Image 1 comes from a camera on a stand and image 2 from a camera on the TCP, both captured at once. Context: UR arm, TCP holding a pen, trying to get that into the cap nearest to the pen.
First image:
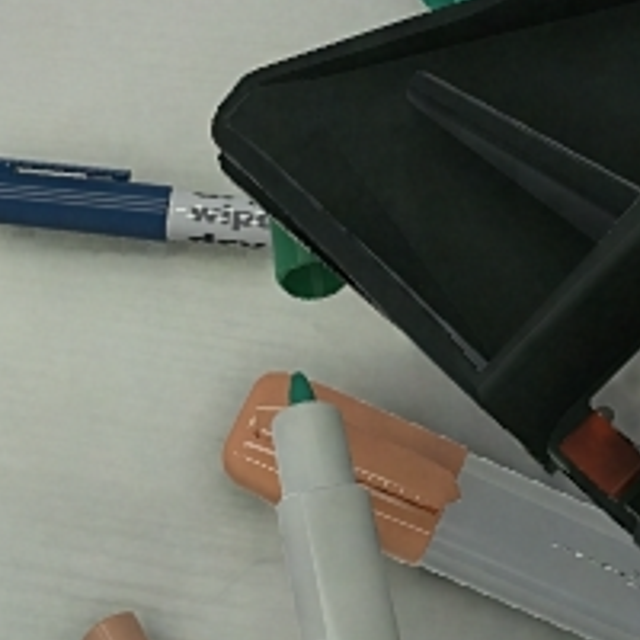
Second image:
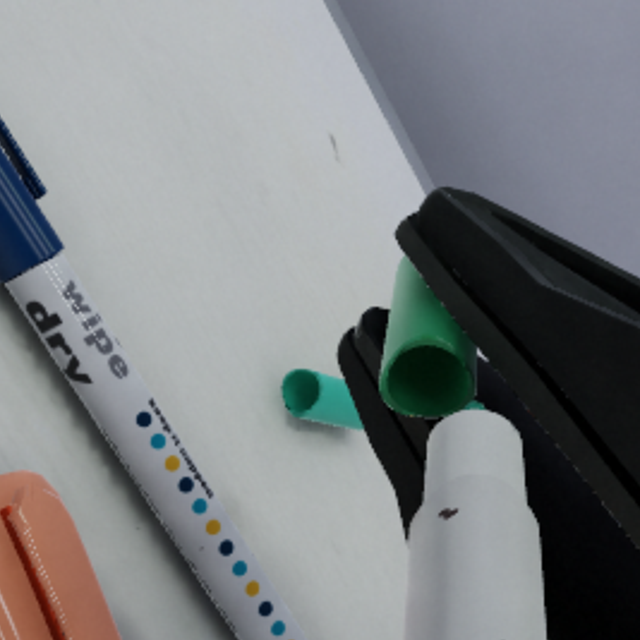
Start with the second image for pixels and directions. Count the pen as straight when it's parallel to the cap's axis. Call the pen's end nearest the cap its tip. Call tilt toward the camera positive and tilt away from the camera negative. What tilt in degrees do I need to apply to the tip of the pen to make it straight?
-4.7°

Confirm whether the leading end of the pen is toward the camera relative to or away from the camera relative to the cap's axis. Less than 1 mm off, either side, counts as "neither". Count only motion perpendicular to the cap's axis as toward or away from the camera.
toward

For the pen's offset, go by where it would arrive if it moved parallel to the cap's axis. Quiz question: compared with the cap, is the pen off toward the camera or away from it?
Toward it

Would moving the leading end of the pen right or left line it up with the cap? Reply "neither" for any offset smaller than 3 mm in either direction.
left
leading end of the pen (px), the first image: (297, 372)
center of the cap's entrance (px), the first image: (315, 280)
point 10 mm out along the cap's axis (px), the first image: (323, 339)
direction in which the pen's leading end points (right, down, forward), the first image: [-0.14, -0.92, 0.37]
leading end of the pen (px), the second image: (474, 404)
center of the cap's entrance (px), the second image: (427, 381)
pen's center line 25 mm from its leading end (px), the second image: (475, 578)
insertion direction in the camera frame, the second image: [0.00, -0.53, 0.85]
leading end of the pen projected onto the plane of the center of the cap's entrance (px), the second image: (475, 317)
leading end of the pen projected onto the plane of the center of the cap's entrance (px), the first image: (283, 248)
